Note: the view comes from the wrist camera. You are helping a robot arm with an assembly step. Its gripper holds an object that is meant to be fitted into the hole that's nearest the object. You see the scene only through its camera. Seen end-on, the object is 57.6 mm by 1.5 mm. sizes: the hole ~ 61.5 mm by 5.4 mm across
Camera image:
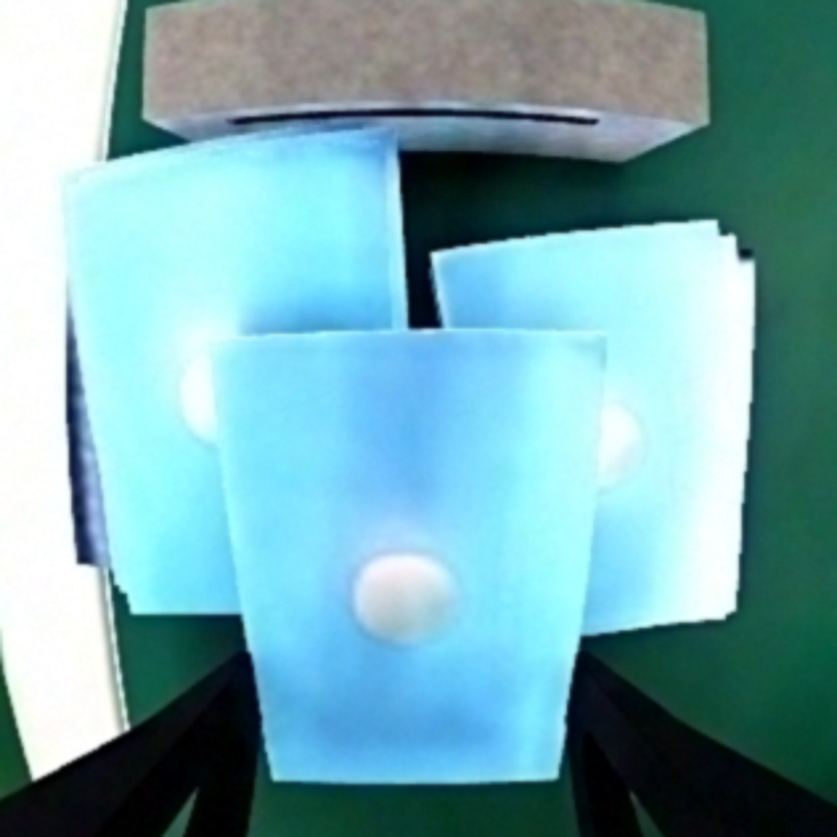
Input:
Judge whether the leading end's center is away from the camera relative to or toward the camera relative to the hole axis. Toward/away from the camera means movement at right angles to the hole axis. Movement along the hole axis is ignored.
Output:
Toward
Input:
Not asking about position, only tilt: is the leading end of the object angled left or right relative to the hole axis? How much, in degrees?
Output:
Left, 1.2°
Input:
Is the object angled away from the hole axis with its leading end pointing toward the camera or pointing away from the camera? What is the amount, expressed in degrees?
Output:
Toward, 2.1°
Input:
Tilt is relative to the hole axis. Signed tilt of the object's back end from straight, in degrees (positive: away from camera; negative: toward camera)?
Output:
+2.1°
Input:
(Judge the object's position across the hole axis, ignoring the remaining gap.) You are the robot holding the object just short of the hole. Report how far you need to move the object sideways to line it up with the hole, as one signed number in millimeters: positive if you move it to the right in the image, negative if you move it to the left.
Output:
+1 mm
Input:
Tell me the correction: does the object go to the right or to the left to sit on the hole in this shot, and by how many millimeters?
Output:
To the right, 1 millimeter
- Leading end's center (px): [406, 330]
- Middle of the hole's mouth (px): [411, 112]
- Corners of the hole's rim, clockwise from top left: [222, 119], [601, 119], [593, 125], [231, 125]
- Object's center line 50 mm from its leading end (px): [412, 633]
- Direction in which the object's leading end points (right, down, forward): [-0.02, -0.91, -0.41]
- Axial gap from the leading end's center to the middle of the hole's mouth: 35 mm
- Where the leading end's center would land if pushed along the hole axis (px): [407, 84]
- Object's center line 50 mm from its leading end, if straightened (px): [405, 639]
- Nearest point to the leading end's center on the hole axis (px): [411, 320]
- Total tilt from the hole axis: 2.5°
